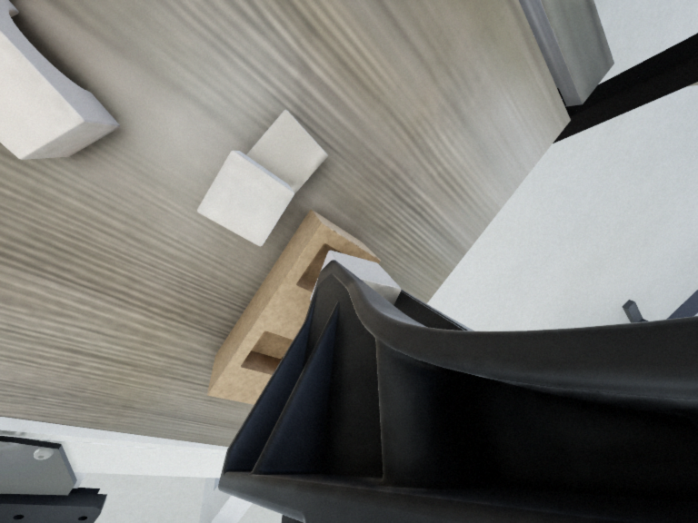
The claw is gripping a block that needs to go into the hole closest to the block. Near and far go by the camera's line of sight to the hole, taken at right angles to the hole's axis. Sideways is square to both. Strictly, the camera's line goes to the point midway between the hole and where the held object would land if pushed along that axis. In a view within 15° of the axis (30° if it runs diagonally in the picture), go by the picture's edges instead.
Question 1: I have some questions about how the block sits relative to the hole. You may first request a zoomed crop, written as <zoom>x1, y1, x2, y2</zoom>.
<zoom>250, 210, 390, 350</zoom>
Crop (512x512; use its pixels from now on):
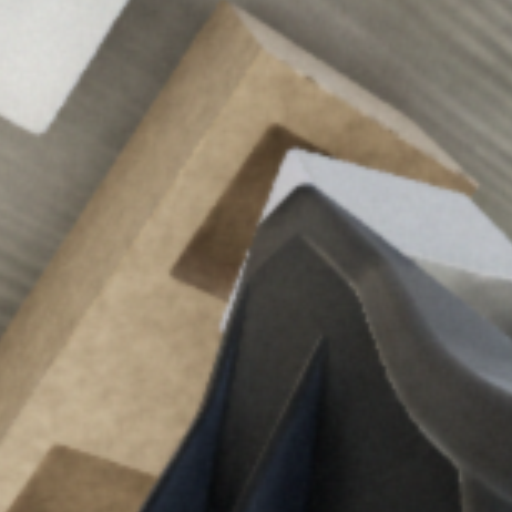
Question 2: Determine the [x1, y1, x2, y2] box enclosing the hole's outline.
[167, 119, 416, 344]
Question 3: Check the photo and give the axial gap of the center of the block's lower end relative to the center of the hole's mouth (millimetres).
17.9
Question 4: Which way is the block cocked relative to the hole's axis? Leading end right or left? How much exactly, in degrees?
1 deg right
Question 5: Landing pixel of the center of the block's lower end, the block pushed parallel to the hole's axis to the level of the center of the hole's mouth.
(313,210)
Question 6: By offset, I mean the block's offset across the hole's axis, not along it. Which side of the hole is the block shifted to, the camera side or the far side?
The camera side, 2.8 mm.
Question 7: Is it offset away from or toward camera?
Toward
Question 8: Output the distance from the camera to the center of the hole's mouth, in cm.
15.4 cm
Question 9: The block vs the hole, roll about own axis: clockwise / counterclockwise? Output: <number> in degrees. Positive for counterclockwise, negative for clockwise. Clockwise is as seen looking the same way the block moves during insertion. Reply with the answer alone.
+14
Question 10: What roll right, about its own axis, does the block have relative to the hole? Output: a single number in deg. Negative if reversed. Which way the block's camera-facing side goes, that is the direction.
-14
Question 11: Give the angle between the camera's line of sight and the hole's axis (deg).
30
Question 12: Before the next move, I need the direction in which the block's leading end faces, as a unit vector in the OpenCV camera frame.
[-0.28, -0.39, 0.87]
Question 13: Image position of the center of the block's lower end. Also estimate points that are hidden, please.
(345,261)
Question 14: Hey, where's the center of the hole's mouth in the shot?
(295,238)
